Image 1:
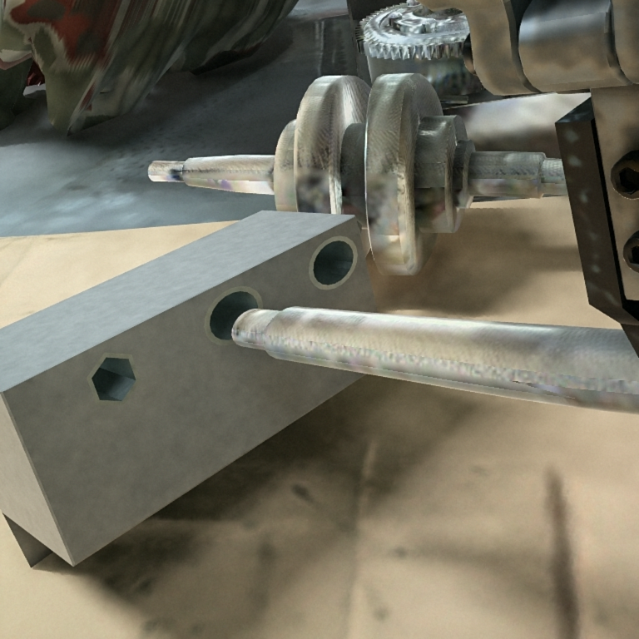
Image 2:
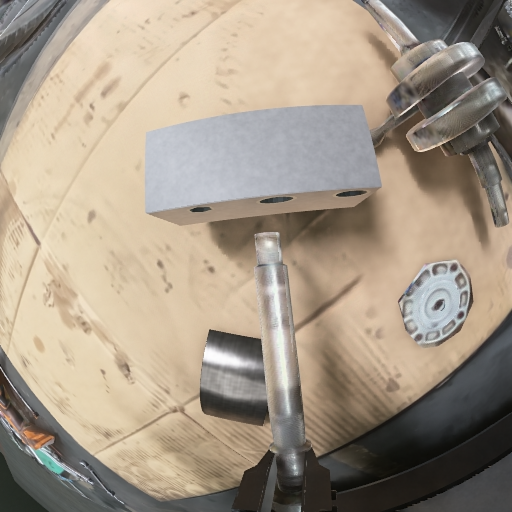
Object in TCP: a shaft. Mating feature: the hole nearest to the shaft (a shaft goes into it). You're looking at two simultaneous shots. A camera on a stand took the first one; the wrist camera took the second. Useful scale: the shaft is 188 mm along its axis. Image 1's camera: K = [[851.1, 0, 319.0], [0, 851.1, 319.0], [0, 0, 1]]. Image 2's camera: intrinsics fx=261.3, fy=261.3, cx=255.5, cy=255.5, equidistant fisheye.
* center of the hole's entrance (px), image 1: (234, 315)
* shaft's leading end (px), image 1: (250, 327)
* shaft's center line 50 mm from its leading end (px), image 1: (386, 343)
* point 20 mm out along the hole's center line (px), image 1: (278, 324)
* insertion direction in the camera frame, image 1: [-0.66, -0.13, 0.74]
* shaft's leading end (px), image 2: (266, 233)
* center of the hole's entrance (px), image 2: (276, 200)
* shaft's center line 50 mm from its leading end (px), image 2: (277, 334)
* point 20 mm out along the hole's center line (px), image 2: (280, 239)
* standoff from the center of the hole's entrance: 16.6 mm
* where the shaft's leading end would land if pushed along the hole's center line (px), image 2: (263, 200)
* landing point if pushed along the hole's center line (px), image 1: (214, 319)

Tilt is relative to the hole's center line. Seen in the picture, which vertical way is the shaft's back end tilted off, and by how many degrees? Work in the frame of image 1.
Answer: Up, 3°

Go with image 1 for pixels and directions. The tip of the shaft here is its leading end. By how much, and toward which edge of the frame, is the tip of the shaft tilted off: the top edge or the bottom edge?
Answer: 3° toward the bottom edge

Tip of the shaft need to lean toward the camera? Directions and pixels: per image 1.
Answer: Yes

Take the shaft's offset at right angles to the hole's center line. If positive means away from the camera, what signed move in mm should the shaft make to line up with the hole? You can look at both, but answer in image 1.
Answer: +6.4 mm

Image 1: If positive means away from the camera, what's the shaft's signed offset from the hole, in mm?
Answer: -6.4 mm
